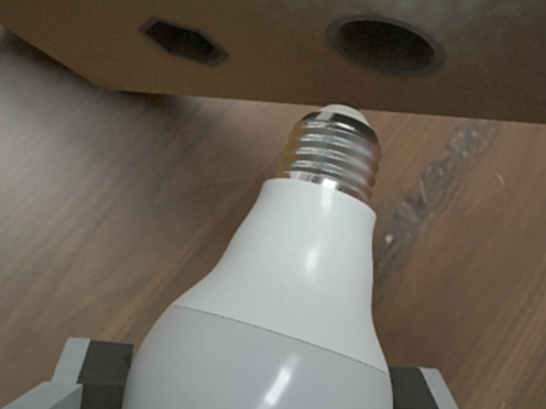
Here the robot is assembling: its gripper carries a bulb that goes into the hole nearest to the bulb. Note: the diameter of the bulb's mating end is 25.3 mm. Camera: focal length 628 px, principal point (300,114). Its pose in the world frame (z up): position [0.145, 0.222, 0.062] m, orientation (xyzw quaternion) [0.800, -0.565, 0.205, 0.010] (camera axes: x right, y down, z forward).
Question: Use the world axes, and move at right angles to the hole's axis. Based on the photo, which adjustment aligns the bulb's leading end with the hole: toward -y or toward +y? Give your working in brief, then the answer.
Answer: Move to the right ≈ 5.4 mm, along [0.00, -0.94, 0.34]
Move further from the camera ≈ -6.8 mm, along [0.00, -0.34, -0.94]
y: 5.4 × -0.94 + -6.8 × -0.34 = -2.8 mm
=> -y

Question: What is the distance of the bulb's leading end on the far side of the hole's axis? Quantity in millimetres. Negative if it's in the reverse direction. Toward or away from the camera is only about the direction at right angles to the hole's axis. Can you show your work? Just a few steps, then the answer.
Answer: Leading end at (346,108), hole at (384,47)
Gap along the axis ≈ 17.3 mm
Pushed straight in, it lands at (362,52)
Its miss has a component of 10.8 px further from the camera
Scale that way ≈ 1.6 px/mm
Offset = 10.8 / 1.6 = 6.8 mm
=> 6.8

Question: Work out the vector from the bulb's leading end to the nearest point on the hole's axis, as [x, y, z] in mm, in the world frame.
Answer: [0.0, -2.7, 8.2]

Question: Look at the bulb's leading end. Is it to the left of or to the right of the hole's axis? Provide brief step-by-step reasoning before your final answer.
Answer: Leading end at (346,108), hole at (384,47)
Gap along the axis ≈ 17.3 mm
Pushed straight in, it lands at (362,52)
Its miss has a component of 19.7 px to the left
Scale that way ≈ 3.65 px/mm
Offset = 19.7 / 3.65 = 5.4 mm
=> Left

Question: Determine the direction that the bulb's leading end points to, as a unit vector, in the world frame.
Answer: [1.00, -0.04, -0.08]

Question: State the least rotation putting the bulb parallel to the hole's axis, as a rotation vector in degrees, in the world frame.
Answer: [0, -4, 2]

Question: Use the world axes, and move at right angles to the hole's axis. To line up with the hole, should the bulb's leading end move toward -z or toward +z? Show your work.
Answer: Move to the right ≈ 5.4 mm, along [0.00, -0.94, 0.34]
Move further from the camera ≈ -6.8 mm, along [0.00, -0.34, -0.94]
z: 5.4 × 0.34 + -6.8 × -0.94 = 8.2 mm
=> +z

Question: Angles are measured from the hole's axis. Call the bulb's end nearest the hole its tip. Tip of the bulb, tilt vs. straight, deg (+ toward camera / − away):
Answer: -5°

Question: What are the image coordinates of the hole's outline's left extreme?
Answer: (334,34)

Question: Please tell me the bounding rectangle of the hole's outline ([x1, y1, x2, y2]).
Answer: [334, 20, 434, 71]

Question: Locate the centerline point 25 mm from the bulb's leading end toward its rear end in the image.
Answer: (321,193)

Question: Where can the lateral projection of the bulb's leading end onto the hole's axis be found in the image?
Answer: (368,105)

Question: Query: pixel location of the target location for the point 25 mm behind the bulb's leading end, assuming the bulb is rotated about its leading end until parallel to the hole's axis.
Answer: (321,195)
